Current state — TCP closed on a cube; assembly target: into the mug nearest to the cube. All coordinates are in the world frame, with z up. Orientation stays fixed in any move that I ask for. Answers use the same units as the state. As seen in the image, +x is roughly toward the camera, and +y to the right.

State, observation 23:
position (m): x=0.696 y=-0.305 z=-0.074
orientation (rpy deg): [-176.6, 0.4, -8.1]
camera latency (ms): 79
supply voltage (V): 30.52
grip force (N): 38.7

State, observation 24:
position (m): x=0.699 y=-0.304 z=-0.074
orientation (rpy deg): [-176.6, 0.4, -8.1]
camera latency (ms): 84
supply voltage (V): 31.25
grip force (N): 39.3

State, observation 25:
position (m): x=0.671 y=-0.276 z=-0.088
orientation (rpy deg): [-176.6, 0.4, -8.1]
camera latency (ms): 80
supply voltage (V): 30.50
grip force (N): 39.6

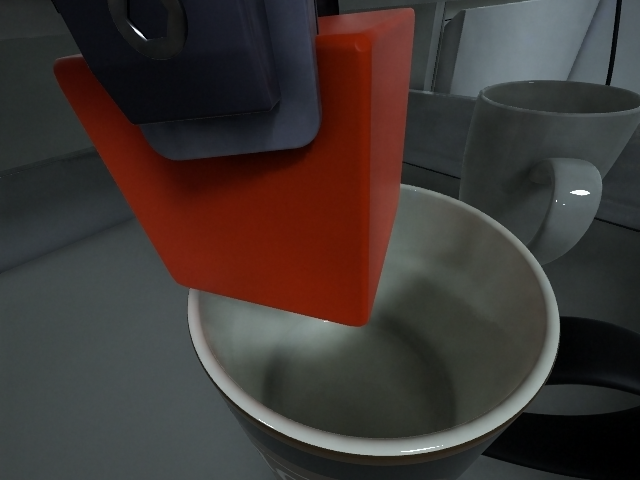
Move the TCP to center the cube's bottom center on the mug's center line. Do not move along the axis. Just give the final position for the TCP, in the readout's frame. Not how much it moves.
x=0.678 y=-0.260 z=-0.088
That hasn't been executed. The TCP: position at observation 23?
x=0.696 y=-0.305 z=-0.074
